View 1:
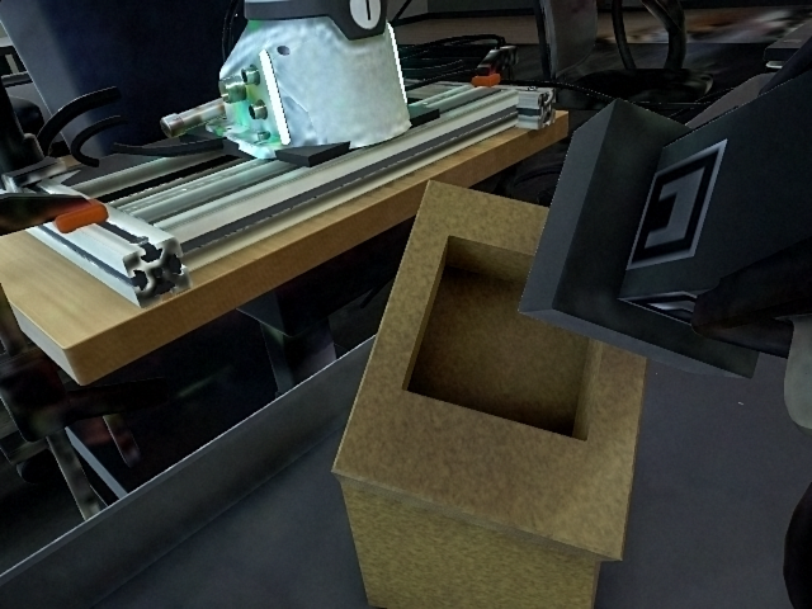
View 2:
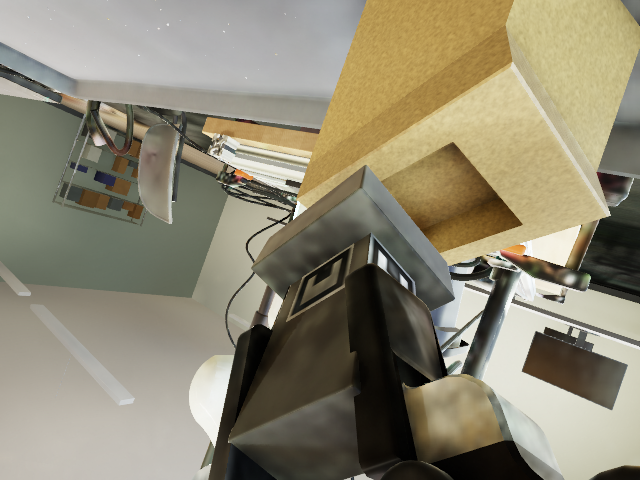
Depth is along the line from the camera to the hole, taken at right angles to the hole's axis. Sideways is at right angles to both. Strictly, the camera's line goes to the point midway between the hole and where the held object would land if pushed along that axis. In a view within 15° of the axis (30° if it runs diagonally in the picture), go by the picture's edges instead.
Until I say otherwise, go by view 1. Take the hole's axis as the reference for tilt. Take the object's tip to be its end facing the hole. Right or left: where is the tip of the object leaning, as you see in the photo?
left

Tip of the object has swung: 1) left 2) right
1

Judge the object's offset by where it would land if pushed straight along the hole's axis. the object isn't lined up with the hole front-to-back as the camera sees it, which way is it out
back, away from the camera

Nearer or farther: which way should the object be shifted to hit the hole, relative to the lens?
Nearer

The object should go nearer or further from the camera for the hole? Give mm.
Nearer, 19.4 mm.

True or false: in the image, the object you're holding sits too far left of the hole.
False

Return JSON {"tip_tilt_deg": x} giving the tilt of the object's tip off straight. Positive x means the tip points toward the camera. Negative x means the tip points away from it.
{"tip_tilt_deg": -13}

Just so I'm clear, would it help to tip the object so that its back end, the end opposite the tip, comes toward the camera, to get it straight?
No

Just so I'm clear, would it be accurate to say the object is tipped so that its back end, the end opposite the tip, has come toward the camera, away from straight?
Yes
